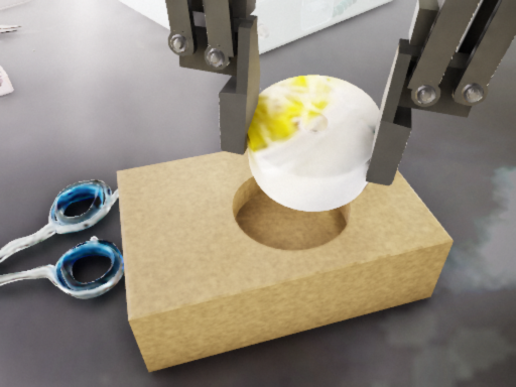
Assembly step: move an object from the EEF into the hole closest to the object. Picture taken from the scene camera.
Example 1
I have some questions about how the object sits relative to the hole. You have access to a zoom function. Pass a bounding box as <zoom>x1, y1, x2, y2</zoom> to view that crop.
<zoom>180, 70, 420, 310</zoom>
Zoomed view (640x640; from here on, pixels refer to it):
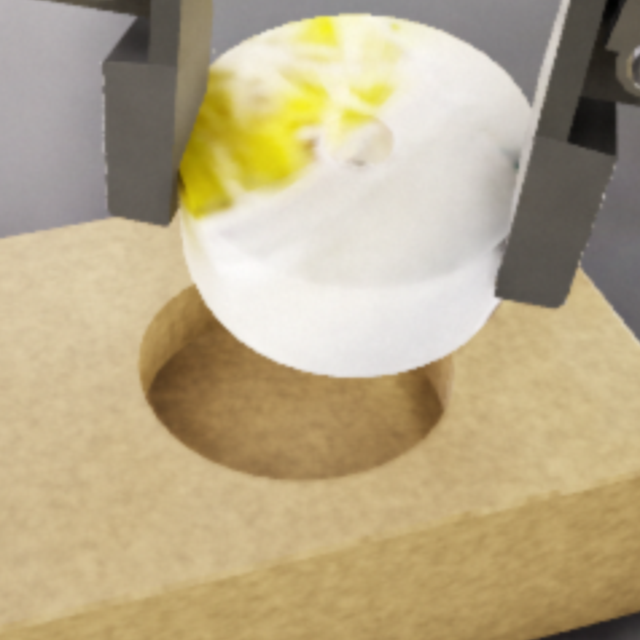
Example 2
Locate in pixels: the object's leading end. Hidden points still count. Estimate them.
[348, 236]
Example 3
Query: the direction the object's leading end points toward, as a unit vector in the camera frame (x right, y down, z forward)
[0.04, 0.53, 0.84]
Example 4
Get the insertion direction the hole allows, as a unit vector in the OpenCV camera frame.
[0.02, 0.73, 0.68]
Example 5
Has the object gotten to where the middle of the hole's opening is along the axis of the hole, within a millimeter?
no
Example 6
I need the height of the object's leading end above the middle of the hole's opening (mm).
19.5
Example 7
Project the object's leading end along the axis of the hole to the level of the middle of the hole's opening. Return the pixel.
[339, 350]
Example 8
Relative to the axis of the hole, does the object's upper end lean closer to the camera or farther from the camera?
closer
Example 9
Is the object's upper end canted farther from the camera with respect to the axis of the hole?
no
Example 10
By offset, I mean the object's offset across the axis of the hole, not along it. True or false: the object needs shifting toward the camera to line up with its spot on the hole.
True
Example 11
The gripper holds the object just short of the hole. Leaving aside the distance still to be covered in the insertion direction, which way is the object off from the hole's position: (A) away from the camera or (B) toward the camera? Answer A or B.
A
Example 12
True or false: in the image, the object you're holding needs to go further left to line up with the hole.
True
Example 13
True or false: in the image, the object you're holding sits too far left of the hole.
False
